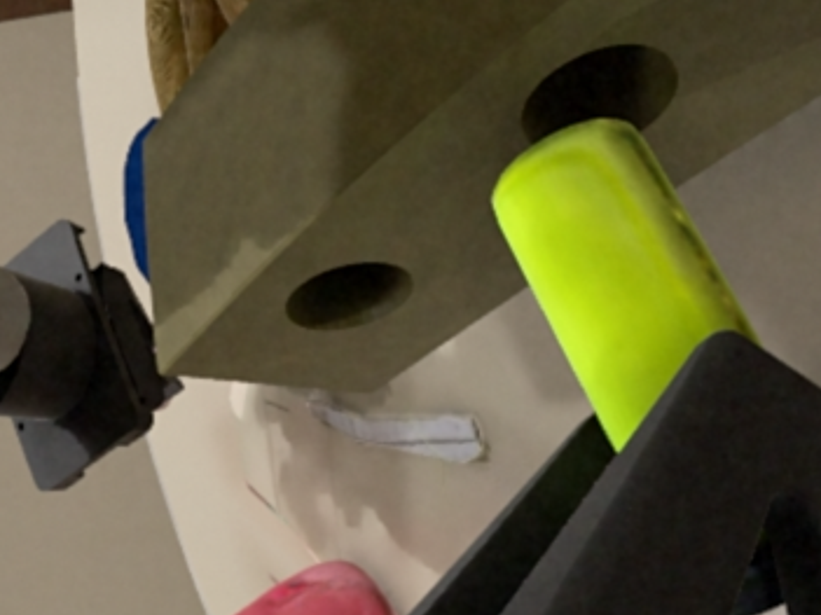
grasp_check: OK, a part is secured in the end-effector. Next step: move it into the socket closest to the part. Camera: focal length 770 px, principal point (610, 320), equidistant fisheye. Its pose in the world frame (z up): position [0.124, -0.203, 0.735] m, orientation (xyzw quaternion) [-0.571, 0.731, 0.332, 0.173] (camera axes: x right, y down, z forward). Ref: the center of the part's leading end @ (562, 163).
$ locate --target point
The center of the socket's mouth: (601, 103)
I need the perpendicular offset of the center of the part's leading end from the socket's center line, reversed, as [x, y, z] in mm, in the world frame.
[-0.2, -3.8, -5.6]

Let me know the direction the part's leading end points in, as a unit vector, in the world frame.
[0.93, 0.35, -0.09]

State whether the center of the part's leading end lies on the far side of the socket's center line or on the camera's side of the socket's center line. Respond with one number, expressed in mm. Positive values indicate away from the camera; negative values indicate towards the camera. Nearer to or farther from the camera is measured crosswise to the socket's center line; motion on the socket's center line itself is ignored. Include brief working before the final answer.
Leading end at (562, 163), socket at (601, 103)
Gap along the axis ≈ 6.6 mm
Pushed straight in, it lands at (543, 116)
Its miss has a component of 10.4 px towards the camera
Scale that way ≈ 5.25 px/mm
Offset = 10.4 / 5.25 = 2.0 mm
Answer: -2.0

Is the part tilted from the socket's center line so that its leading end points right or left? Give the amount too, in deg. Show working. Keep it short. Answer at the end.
Leading end at (562, 163)
30 mm back along its center line: (700, 418)
If it were straight, that would be at (668, 427)
The difference has a component of 32.5 px right
At about 10.66 px/mm, that's 32.5 / 10.66 = 3.0 mm
Its rear end leans asin(3.0 / 30) = 6° that way, so its leading end points left
Answer: left, 6°

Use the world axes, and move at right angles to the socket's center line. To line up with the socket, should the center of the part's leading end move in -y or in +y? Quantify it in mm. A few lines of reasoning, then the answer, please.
Move right ≈ 6.5 mm, along [0.11, -0.75, -0.65]
Move away from the camera ≈ 2.0 mm, along [-0.45, 0.54, -0.71]
y: 6.5 × -0.75 + 2.0 × 0.54 = -3.8 mm
Answer: -y, 3.8 mm

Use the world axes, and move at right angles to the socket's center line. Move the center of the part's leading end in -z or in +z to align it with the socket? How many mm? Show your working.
Move right ≈ 6.5 mm, along [0.11, -0.75, -0.65]
Move away from the camera ≈ 2.0 mm, along [-0.45, 0.54, -0.71]
z: 6.5 × -0.65 + 2.0 × -0.71 = -5.6 mm
Answer: -z, 5.6 mm

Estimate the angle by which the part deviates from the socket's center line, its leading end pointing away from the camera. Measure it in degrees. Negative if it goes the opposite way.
-10

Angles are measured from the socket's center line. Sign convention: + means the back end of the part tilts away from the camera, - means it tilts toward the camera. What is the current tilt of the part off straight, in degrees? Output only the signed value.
+10

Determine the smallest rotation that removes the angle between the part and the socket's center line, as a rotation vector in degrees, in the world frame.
[-4, 10, 2]

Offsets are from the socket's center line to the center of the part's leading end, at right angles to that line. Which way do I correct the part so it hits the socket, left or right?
right

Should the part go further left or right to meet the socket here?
right

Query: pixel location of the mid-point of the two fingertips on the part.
(703, 404)

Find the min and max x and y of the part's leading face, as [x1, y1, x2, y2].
[488, 113, 633, 208]

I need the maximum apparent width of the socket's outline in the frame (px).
167 px

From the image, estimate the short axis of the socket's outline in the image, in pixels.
96 px

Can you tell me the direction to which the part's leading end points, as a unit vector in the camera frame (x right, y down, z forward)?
[-0.46, -0.87, 0.19]

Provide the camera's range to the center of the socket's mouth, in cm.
8.7 cm
